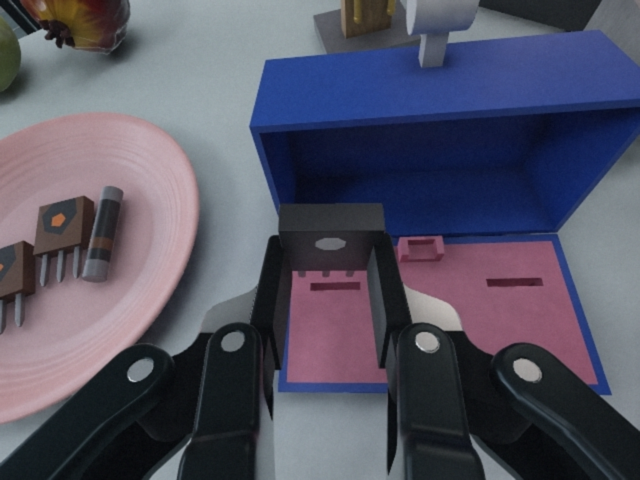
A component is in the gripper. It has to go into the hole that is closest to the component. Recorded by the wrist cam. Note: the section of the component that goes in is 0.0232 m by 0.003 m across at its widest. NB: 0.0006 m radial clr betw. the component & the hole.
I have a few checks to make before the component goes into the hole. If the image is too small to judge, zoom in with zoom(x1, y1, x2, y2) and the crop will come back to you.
zoom(250, 180, 400, 330)
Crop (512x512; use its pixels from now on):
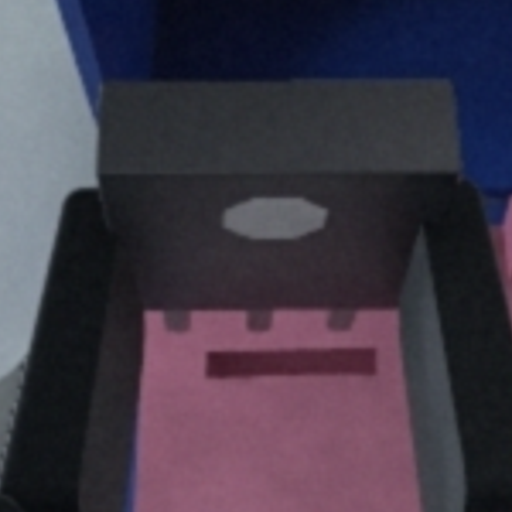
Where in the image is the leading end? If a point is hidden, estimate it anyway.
x=257, y=328
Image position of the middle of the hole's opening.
x=290, y=362
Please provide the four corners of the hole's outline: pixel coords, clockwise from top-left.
x=205, y=350, x=376, y=346, x=378, y=375, x=205, y=378
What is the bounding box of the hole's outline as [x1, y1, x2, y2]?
[205, 346, 378, 378]
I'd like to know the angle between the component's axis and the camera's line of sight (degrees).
18
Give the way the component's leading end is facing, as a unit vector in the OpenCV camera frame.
[-0.02, 0.41, 0.91]
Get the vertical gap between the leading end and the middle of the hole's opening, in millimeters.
20.5
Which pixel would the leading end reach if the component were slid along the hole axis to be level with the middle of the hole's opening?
x=269, y=374
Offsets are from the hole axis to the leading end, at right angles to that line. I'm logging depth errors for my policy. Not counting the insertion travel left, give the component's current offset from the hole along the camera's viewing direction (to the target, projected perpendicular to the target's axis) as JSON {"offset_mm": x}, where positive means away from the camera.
{"offset_mm": -1.0}
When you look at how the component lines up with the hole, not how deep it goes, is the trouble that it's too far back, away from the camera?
No
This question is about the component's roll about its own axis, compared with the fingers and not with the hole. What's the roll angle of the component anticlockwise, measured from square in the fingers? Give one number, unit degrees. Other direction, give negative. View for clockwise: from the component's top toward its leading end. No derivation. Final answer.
+1
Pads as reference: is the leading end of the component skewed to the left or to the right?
left
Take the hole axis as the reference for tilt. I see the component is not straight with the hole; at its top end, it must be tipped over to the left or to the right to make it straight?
It must be tipped to the left.
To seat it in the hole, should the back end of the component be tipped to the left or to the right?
left
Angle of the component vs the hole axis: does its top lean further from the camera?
no
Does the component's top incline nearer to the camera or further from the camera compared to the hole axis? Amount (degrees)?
2° nearer
